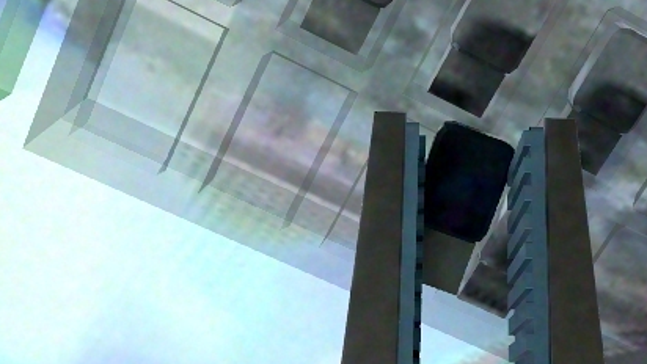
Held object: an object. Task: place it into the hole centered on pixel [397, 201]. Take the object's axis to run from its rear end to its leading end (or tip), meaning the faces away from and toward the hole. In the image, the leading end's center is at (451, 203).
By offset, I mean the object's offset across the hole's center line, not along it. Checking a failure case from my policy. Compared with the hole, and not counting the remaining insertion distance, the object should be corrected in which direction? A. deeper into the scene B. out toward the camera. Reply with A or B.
A

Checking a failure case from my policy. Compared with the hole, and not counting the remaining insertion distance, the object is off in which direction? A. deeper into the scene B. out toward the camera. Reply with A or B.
B

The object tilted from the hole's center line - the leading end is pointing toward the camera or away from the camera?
away

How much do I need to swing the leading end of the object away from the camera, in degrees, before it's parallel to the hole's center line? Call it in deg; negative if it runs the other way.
-13

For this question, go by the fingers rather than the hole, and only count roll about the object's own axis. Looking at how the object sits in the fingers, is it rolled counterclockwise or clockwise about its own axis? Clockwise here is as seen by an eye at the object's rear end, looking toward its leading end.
clockwise

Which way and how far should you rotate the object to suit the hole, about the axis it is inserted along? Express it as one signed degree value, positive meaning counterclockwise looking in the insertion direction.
-8°
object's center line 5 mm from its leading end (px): (452, 208)
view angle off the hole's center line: 24°
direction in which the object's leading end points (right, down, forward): [-0.01, -0.15, 0.99]
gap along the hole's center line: 18.3 mm
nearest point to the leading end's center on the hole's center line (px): (396, 241)
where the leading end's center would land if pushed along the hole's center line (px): (446, 166)
